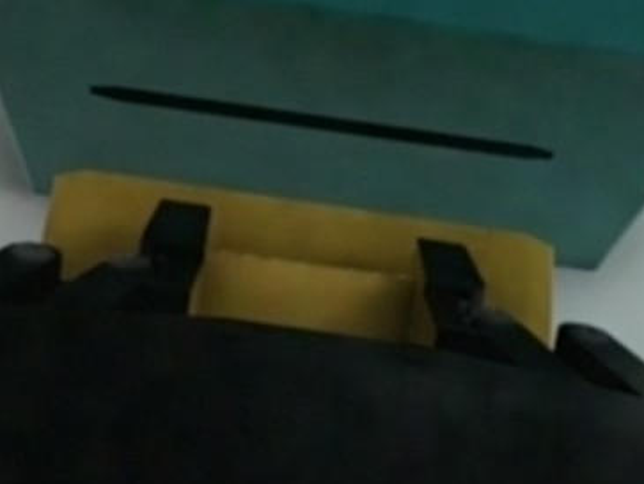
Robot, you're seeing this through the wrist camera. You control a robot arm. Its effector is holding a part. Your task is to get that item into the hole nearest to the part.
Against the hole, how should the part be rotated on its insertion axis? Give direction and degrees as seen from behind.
Anticlockwise 2.0°

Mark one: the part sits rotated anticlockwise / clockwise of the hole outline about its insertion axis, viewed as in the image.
clockwise

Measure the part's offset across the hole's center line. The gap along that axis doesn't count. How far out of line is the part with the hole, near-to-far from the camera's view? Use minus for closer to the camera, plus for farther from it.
-7.4 mm

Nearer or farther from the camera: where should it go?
farther

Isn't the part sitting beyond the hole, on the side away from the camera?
No

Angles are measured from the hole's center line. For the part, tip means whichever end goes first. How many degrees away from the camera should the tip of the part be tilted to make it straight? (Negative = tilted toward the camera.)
-4.8°

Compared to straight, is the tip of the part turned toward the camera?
No
